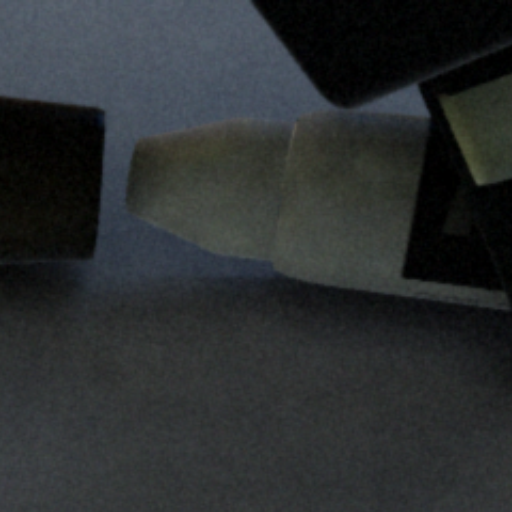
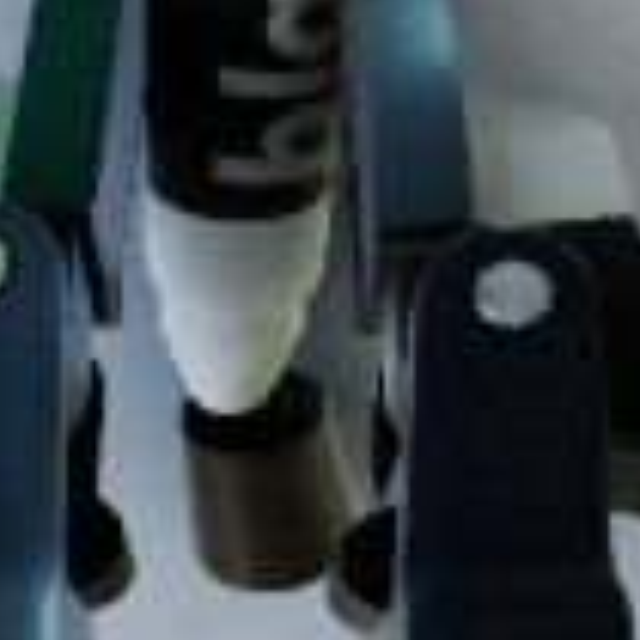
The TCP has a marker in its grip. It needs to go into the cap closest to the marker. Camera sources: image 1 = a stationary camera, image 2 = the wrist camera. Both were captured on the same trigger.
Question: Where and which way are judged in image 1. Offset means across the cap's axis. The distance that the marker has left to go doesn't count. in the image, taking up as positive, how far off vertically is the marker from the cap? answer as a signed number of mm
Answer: +1 mm

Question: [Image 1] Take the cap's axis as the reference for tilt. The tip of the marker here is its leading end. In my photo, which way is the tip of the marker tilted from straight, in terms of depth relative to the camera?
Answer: Away from the camera

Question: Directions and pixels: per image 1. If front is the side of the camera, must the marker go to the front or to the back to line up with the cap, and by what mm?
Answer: To the front, 2 mm.

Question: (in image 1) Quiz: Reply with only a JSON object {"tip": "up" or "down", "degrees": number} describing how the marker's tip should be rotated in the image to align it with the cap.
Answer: {"tip": "down", "degrees": 4.1}
